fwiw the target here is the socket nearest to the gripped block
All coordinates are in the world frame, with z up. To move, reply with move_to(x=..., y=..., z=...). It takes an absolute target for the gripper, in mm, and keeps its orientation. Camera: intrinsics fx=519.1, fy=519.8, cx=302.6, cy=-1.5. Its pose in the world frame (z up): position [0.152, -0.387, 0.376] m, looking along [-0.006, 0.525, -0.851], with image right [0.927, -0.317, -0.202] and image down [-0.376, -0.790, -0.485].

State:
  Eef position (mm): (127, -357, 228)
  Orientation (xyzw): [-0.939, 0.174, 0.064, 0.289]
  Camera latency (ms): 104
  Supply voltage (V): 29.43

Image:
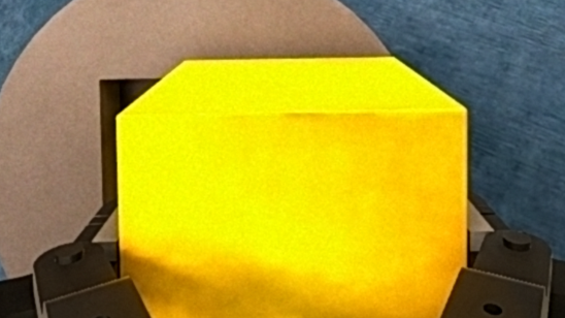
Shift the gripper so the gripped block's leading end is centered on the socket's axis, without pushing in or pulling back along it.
move_to(x=98, y=-353, z=230)
